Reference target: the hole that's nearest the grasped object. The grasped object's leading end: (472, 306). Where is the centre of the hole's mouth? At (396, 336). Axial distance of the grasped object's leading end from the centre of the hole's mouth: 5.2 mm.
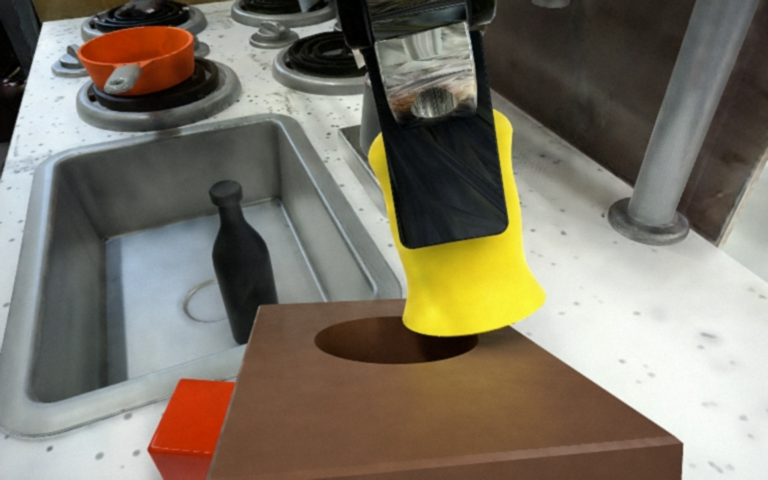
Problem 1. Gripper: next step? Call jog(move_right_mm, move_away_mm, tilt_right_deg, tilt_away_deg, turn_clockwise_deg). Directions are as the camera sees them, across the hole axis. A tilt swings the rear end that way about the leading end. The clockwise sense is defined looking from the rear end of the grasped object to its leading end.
jog(-18.0, -8.5, 12, 7, 0)
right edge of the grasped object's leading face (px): (545, 293)
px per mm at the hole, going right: 4.3
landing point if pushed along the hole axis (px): (472, 327)
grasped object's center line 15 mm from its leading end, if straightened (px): (473, 244)
